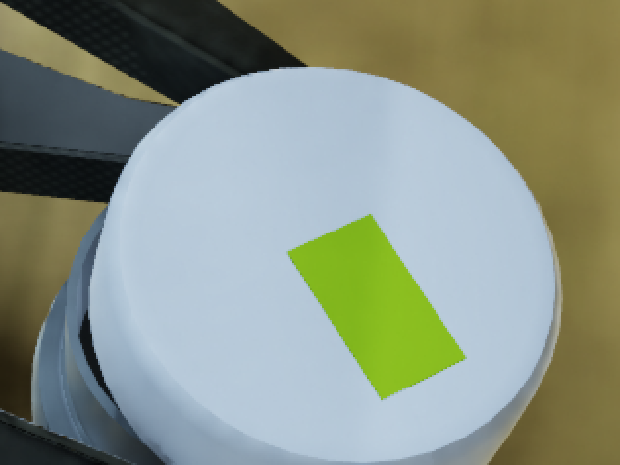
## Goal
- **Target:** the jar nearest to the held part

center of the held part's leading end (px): (312, 319)
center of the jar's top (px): (260, 306)
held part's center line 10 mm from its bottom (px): (331, 274)
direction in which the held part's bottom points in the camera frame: [-0.17, 0.52, 0.83]
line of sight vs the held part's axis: 29°
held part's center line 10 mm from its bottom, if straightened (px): (319, 267)
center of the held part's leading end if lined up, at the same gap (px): (262, 288)
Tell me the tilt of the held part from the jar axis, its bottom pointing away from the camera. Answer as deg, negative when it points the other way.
3
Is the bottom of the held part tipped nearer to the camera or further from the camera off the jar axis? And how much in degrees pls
3° further
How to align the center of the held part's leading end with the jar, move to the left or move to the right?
left
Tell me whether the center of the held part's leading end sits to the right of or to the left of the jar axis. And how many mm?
5 mm right
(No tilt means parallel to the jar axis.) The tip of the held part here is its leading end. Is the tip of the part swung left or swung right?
It's swung left.
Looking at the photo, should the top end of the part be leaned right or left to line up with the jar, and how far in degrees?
Left, 7°
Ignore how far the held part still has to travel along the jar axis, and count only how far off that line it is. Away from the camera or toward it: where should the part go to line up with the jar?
Away from it
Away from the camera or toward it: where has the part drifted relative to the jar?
Toward it
